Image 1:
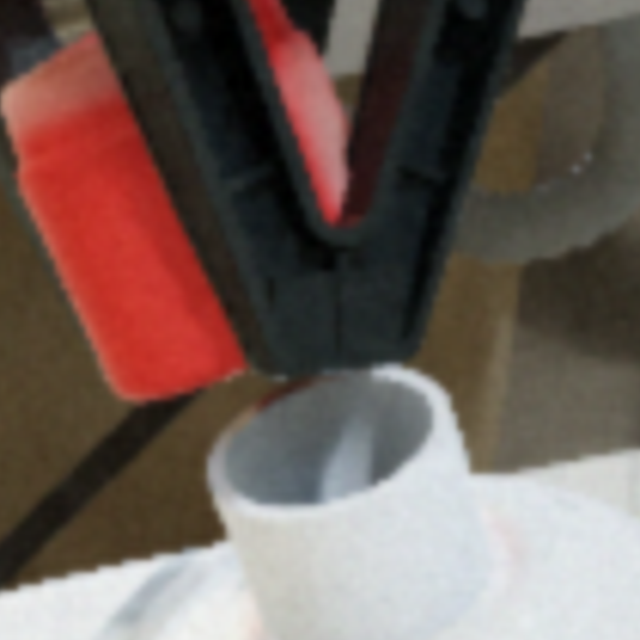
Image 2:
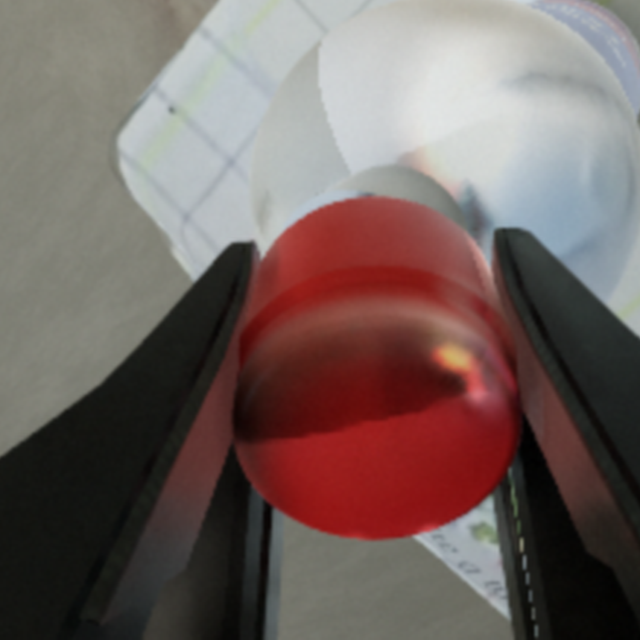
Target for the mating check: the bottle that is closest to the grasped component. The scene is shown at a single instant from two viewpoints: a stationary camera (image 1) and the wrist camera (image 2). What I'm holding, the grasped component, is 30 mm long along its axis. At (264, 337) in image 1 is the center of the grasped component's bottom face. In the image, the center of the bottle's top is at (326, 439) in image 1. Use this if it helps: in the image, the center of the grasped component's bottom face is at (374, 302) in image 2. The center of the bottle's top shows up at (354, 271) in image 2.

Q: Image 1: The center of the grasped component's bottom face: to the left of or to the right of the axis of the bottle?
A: left

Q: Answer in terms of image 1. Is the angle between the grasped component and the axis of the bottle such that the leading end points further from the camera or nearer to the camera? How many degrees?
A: 20.1° nearer

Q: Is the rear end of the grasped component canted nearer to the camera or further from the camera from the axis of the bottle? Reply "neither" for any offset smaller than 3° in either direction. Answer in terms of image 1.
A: further

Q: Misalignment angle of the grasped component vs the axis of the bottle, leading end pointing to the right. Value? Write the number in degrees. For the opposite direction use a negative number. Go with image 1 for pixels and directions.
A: 5.1

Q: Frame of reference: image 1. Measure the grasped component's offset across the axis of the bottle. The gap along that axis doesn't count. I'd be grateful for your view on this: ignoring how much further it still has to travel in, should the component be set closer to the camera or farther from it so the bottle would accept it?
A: closer

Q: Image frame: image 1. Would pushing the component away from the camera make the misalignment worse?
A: Yes

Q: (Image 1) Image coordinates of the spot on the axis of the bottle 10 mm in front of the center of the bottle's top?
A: (294, 347)

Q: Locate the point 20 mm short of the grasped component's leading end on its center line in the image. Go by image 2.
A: (376, 389)

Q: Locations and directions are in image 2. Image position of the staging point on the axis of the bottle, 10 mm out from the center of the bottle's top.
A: (324, 297)

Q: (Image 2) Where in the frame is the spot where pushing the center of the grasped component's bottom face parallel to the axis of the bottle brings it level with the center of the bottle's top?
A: (397, 278)

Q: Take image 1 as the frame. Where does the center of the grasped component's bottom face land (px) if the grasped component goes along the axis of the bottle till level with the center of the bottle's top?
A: (291, 417)
